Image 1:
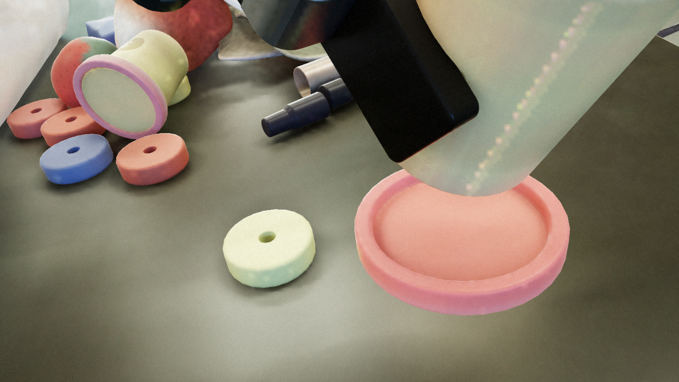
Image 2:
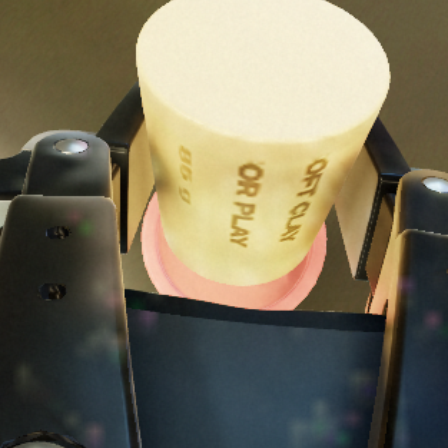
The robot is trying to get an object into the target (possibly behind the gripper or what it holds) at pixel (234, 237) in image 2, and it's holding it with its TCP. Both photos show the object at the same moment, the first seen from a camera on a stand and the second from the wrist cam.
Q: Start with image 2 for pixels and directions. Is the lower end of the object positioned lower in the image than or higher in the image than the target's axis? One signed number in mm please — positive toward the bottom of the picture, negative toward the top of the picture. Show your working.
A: Leading end at (238, 220), target at (234, 237)
Gap along the axis ≈ 25.4 mm
Pushed straight in, it lands at (234, 238)
Its miss has a component of 1.0 px toward the bottom of the picture
Scale that way ≈ 3.36 px/mm
Offset = 1.0 / 3.36 = 0.3 mm
Final answer: 0.3
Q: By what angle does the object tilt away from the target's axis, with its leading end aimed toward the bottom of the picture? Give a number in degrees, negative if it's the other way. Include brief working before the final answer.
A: Leading end at (238, 220)
50 mm back along its center line: (263, 58)
If it were straight, that would be at (252, 154)
The difference has a component of 106.5 px toward the top of the picture
At about 5.38 px/mm, that's 106.5 / 5.38 = 19.8 mm
Its back end leans asin(19.8 / 50) = 23° that way, so its leading end points toward the bottom of the picture
Final answer: 23
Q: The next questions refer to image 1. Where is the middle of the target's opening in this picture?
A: (457, 215)
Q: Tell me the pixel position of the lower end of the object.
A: (457, 130)
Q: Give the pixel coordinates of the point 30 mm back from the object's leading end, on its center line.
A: (507, 24)
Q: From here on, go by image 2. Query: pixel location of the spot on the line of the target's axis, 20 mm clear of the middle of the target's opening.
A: (237, 223)
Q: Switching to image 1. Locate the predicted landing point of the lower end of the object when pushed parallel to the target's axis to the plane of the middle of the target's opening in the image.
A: (456, 215)
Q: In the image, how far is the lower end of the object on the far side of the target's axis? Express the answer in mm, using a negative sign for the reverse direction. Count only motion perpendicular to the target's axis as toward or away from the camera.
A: 0.1
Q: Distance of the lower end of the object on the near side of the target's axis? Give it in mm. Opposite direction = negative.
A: -0.1
